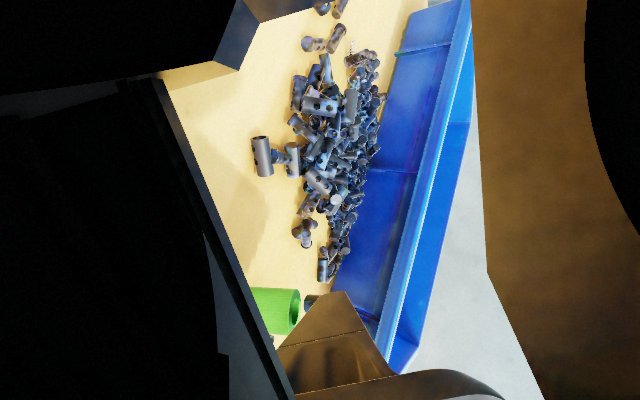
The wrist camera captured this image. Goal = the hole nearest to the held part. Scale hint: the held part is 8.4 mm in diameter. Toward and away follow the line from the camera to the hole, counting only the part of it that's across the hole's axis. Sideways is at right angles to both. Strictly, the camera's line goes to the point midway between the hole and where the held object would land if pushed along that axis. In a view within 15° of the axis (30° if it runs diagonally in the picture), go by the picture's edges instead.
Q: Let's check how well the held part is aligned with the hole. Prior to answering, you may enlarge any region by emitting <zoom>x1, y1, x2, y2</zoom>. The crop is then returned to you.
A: <zoom>240, 250, 340, 350</zoom>
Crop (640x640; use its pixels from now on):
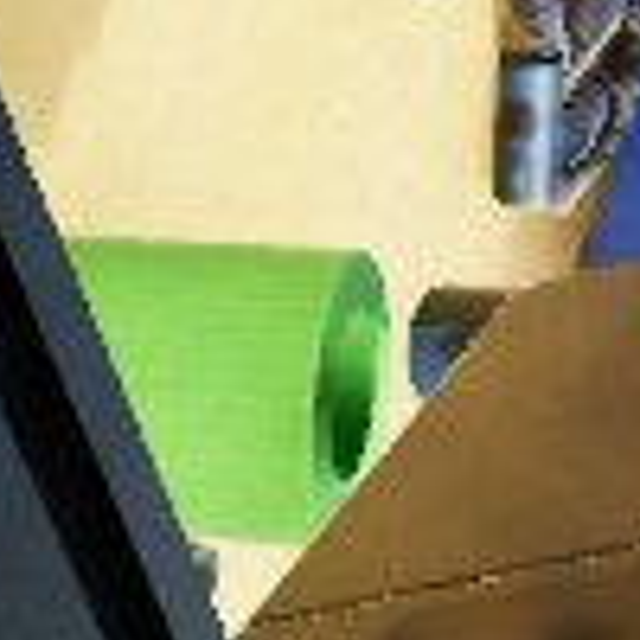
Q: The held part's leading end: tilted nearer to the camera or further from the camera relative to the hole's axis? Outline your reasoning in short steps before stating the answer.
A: If it were straight, the held part would be seen about 77° from end-on
It's seen about 62° from end-on
Its tail end leans 77 - 62 = 15° nearer to the camera, so its leading end points further from the camera
So: further
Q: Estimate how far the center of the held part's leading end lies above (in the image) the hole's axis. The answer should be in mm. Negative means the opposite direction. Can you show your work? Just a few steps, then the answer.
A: Leading end at [432, 345], hole at [354, 395]
Gap along the axis ≈ 4.2 mm
Pushed straight in, it lands at [375, 342]
Its miss has a component of 54.7 px toward the top of the picture
Scale that way ≈ 15.36 px/mm
Offset = 54.7 / 15.36 = 3.6 mm
So: +3.6
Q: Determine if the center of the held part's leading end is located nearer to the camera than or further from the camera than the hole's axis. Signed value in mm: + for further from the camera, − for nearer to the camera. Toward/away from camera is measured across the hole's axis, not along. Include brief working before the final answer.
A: Leading end at [432, 345], hole at [354, 395]
Gap along the axis ≈ 4.2 mm
Pushed straight in, it lands at [375, 342]
Its miss has a component of 16.9 px further from the camera
Scale that way ≈ 3.81 px/mm
Offset = 16.9 / 3.81 = 4.4 mm
So: +4.4
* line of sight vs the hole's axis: 74 degrees
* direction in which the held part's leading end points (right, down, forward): [-0.90, 0.10, 0.42]
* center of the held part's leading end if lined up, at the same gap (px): [413, 399]
